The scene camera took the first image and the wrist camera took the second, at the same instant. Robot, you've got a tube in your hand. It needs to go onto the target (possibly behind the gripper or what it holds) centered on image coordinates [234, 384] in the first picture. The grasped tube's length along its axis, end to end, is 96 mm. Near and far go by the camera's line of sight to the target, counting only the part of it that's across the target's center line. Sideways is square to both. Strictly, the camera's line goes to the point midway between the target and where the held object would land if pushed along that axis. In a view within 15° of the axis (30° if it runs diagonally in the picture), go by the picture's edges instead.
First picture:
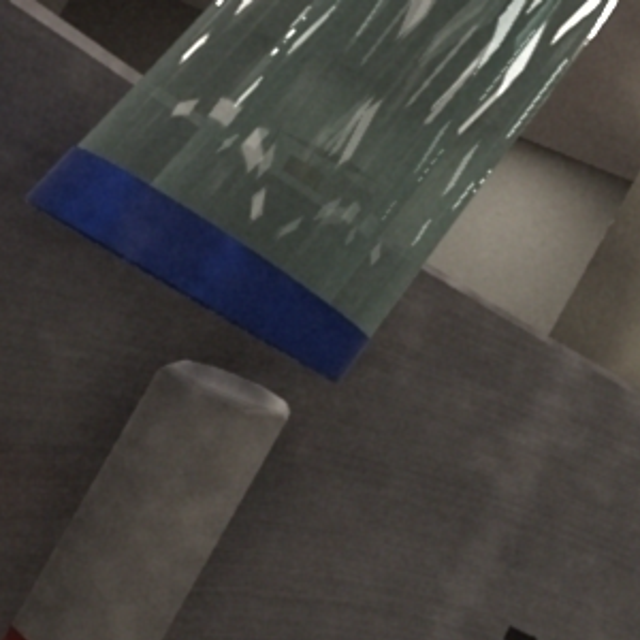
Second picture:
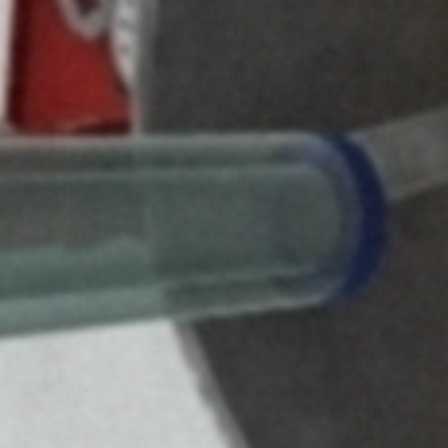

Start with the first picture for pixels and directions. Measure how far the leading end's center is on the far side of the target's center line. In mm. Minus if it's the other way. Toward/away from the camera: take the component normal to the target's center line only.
-3

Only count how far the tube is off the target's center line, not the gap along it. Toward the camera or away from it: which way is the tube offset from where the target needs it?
Toward

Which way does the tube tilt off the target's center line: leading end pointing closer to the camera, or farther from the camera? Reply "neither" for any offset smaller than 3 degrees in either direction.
Closer

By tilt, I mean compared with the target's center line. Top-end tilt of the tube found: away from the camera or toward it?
The top end is tilted 8° away from the camera.

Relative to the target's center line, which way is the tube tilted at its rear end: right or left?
Right

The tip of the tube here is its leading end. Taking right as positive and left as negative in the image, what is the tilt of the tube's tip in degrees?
-7°
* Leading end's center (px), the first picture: [201, 305]
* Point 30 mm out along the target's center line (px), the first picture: [370, 147]
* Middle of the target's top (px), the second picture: [358, 171]
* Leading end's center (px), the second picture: [331, 216]
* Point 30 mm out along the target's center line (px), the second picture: [226, 212]
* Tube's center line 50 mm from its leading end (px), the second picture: [76, 233]
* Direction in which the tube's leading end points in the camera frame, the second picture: [0.68, 0.06, 0.73]
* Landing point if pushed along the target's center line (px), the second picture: [359, 207]
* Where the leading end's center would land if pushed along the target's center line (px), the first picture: [167, 365]

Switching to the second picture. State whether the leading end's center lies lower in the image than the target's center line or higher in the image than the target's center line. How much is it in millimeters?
Lower, 6 mm
